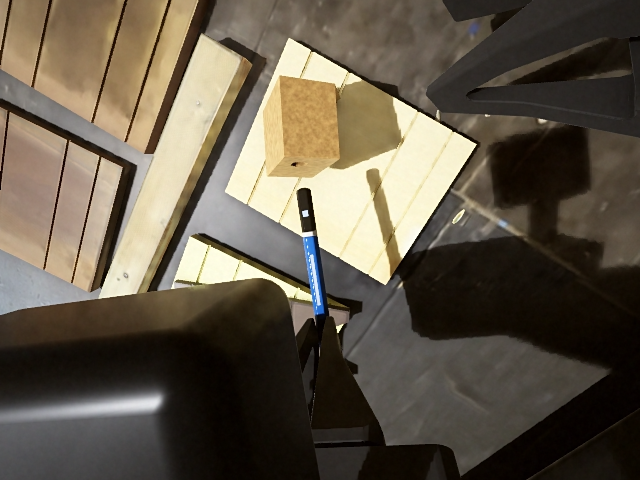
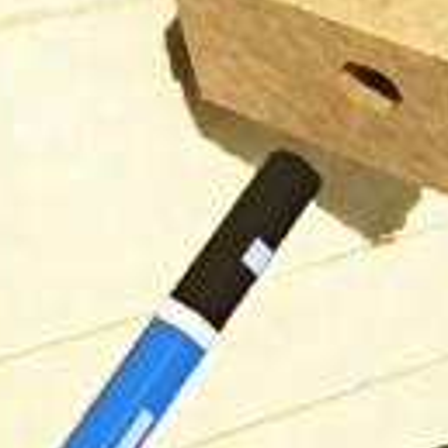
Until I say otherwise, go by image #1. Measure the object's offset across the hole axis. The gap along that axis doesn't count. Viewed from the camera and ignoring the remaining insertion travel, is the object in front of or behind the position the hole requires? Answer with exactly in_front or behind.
behind

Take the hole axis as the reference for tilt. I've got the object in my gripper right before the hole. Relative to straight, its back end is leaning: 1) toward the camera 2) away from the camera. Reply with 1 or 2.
2

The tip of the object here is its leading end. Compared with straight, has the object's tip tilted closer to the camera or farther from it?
Closer to the camera.

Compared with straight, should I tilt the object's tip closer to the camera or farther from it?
Farther from the camera.

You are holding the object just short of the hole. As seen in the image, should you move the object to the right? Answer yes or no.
No

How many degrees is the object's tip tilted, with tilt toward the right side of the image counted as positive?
-5.0°
